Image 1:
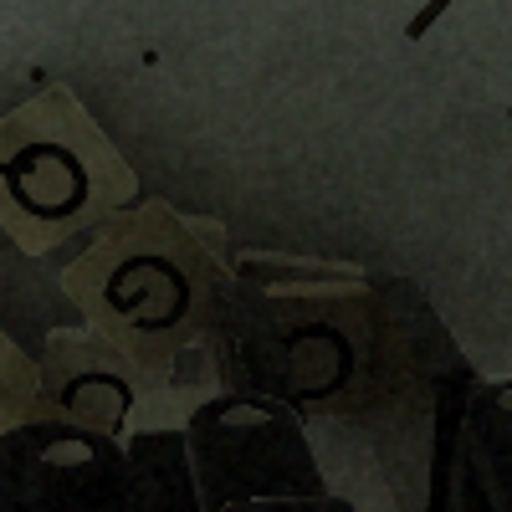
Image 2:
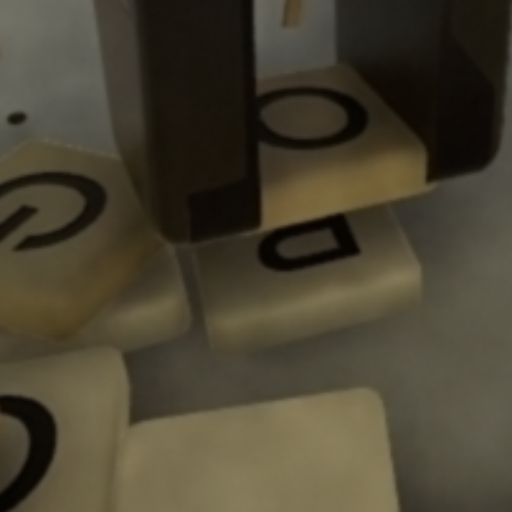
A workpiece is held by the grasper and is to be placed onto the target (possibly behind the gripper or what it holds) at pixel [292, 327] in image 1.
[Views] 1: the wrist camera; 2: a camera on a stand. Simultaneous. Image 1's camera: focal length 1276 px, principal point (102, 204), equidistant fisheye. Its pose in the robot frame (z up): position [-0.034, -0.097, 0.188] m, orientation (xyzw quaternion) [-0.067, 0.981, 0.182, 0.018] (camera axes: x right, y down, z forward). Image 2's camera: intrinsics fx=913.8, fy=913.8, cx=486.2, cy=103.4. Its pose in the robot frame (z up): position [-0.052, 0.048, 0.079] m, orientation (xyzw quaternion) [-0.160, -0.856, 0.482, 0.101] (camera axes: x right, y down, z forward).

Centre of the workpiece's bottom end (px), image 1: (306, 344)
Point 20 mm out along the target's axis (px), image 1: (304, 395)
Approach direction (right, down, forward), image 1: [0.06, -0.36, 0.93]
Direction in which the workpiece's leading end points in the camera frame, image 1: [-0.02, -0.33, 0.94]
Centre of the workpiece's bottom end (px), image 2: (302, 161)
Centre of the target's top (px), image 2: (297, 230)
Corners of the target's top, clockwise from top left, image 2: (180, 194), (368, 156), (426, 270), (205, 325)
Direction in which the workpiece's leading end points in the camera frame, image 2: [-0.08, 0.88, 0.46]
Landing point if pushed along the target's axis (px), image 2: (308, 221)
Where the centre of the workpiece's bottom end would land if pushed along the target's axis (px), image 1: (302, 322)
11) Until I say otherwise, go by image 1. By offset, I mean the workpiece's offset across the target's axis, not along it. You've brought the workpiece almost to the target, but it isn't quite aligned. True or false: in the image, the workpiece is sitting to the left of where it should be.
False
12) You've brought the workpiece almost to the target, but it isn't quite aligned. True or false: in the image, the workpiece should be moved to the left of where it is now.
True
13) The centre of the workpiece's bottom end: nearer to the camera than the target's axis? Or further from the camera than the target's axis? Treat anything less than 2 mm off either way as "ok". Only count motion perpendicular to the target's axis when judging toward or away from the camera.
ok
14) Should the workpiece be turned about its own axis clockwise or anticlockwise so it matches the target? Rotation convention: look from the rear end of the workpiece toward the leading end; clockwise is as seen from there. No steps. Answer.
Clockwise
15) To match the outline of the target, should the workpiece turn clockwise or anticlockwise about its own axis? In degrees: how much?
Clockwise, 8°
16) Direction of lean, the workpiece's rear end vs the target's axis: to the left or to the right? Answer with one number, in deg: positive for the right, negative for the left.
5
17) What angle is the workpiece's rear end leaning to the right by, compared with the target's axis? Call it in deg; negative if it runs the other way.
5
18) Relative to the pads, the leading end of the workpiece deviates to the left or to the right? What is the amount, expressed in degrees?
Unclear from this view: somewhere between 28° left and 8° right. A closer look or another angle would help.
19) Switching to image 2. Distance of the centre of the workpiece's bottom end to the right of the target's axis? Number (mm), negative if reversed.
1.1
